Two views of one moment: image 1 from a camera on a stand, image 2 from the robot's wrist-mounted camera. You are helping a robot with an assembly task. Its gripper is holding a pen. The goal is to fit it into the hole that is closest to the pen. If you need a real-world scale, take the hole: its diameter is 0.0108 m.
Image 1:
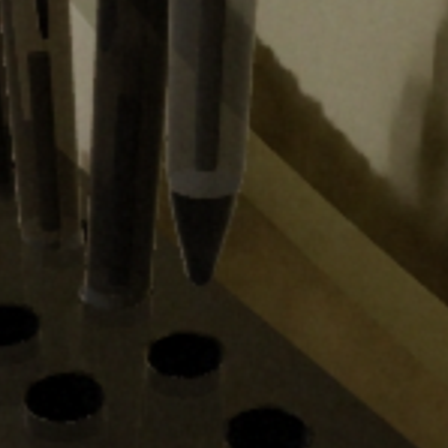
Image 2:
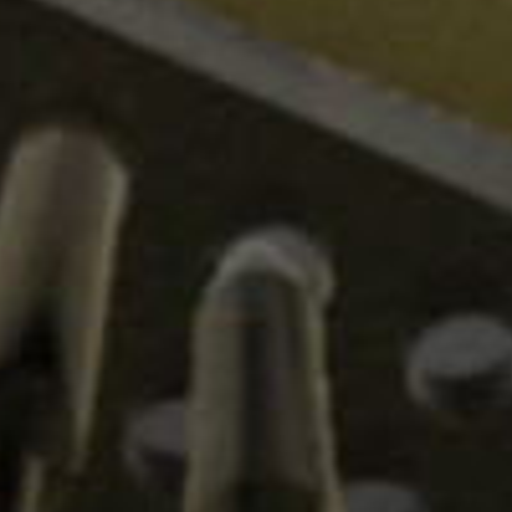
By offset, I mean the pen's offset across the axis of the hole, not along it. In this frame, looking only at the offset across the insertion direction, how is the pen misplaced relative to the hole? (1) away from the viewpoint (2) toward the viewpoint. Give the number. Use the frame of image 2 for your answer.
2

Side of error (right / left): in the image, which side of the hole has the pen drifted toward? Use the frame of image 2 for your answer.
Left

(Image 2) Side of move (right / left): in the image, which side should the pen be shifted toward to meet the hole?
Right
